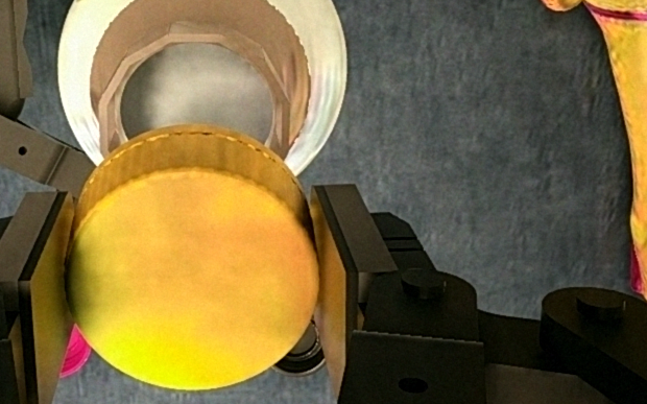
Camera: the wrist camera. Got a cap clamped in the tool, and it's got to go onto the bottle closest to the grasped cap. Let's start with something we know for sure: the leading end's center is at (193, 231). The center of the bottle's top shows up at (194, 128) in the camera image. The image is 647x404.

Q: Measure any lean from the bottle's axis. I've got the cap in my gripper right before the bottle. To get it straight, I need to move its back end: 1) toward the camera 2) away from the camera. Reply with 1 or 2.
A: 1
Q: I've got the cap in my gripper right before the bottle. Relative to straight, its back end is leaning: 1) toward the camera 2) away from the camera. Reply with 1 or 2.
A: 2
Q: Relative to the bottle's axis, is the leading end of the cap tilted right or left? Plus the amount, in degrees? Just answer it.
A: left, 1°
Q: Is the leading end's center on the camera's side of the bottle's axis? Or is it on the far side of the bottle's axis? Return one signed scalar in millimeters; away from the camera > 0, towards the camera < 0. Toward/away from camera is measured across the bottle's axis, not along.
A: 15.0
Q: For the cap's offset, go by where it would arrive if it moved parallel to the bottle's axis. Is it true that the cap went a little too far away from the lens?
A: Yes
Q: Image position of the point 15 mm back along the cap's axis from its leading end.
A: (191, 280)
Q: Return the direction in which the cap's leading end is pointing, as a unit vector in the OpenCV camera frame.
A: [0.01, -0.35, 0.94]
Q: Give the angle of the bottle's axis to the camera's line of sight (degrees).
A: 15°
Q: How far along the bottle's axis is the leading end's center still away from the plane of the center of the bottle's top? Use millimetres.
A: 9.9 mm
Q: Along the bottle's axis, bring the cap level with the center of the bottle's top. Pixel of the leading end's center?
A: (194, 211)
